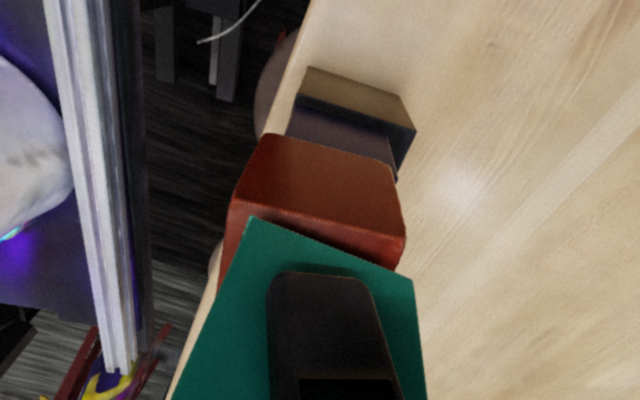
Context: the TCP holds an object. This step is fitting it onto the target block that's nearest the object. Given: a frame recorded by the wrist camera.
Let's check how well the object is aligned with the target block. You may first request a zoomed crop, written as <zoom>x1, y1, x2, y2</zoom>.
<zoom>130, 60, 470, 400</zoom>
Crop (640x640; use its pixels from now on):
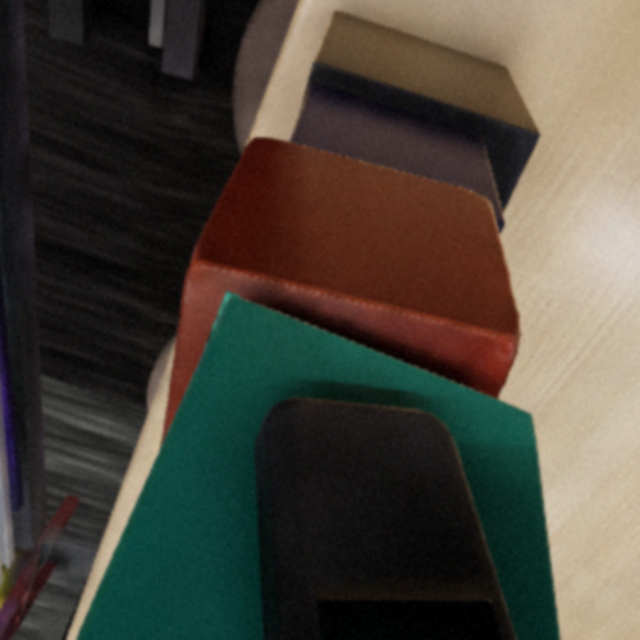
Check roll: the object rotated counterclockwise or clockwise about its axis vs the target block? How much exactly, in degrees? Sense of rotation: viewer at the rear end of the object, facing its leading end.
Clockwise, 8°
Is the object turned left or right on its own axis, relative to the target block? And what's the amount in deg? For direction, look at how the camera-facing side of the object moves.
Right, 8°
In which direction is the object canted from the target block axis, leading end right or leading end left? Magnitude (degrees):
Right, 4°
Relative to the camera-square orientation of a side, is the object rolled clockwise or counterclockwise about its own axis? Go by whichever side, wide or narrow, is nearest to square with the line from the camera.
Clockwise
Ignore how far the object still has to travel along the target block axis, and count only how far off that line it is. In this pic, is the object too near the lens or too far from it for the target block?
Too near
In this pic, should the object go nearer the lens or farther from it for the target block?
Farther
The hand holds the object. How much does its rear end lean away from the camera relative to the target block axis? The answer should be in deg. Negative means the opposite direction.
4
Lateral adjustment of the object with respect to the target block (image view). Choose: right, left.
Left
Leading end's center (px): [323, 447]
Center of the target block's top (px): [322, 421]
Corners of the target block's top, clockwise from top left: [184, 257], [530, 342], [425, 543], [152, 486]
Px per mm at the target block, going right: 6.2
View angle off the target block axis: 46°
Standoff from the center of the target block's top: 7.6 mm
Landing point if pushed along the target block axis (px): [327, 411]
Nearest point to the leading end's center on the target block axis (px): [317, 458]
